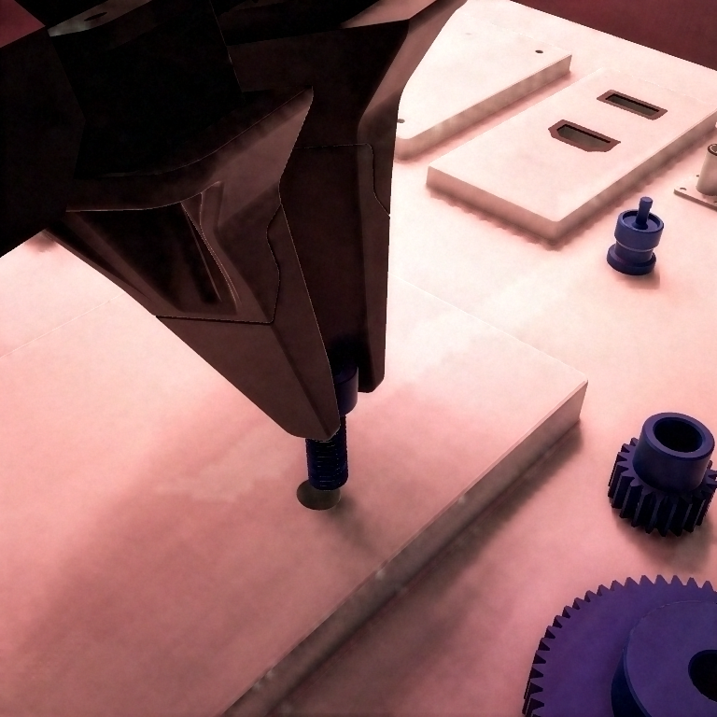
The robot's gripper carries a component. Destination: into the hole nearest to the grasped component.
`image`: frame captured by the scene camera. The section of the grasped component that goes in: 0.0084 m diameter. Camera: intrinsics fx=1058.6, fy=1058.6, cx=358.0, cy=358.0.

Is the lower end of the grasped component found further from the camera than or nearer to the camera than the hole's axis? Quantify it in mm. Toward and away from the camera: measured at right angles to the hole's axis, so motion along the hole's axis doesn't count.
1.6 mm further
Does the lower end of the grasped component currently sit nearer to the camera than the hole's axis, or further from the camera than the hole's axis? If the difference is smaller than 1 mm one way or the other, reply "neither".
Further
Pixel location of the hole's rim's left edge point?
[296, 492]
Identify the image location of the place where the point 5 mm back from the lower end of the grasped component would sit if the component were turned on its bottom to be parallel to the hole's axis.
[329, 461]
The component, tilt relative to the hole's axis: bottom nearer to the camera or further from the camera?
Nearer
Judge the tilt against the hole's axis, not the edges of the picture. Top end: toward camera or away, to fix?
toward
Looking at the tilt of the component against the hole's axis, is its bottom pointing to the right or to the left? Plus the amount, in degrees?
4° right
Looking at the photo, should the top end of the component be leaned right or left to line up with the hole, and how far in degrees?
Right, 4°
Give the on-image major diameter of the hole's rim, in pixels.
43
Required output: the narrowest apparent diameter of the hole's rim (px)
31
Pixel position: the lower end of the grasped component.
[328, 478]
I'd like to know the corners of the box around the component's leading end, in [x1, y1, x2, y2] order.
[308, 465, 348, 492]
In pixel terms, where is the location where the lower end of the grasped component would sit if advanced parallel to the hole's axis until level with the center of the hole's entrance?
[327, 488]
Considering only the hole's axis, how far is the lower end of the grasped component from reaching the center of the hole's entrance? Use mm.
2.9 mm
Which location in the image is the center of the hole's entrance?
[318, 493]
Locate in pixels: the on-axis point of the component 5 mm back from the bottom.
[327, 460]
